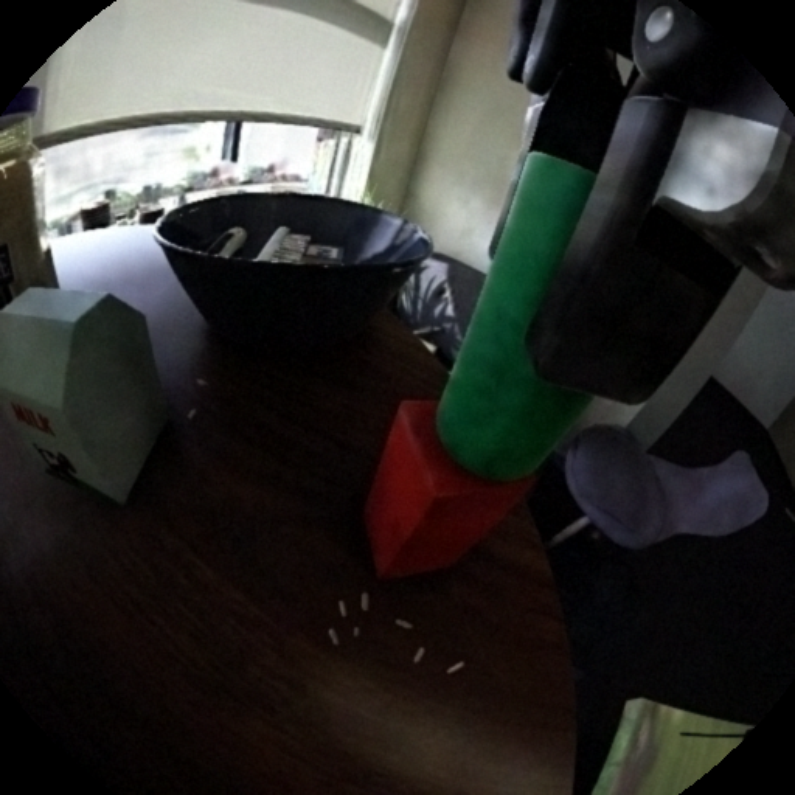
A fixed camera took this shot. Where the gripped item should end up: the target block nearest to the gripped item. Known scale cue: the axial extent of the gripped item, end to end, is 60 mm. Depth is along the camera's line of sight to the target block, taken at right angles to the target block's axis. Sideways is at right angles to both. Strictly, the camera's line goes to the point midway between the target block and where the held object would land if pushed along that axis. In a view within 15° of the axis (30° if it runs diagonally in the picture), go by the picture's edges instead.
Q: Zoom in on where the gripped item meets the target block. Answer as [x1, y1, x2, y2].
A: [360, 260, 630, 530]
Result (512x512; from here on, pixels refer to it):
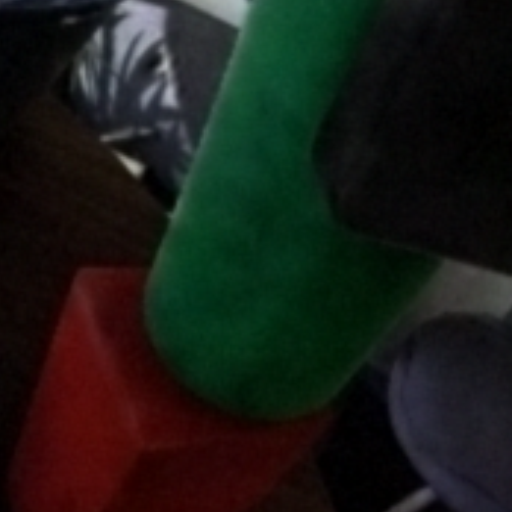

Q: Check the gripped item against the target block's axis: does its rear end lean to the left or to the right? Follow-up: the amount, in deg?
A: Left, 1°

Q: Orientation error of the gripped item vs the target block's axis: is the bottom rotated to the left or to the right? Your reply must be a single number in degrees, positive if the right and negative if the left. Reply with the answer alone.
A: +1

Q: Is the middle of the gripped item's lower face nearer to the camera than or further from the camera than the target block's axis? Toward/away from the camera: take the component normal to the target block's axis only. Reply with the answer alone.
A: Further

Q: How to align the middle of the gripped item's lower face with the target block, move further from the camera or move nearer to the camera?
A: Nearer

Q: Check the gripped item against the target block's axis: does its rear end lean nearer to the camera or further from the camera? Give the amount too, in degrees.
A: Nearer, 7°

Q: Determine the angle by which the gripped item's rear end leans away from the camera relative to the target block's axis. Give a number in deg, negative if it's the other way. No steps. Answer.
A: -7

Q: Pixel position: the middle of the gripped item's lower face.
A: x=248, y=324

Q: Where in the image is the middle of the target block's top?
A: x=207, y=342

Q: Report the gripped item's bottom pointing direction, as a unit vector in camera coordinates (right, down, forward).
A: [-0.15, 0.67, 0.72]

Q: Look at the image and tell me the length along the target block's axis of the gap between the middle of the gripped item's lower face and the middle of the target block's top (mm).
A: 4 mm

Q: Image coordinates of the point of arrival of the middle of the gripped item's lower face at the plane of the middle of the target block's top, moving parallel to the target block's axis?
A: x=236, y=344
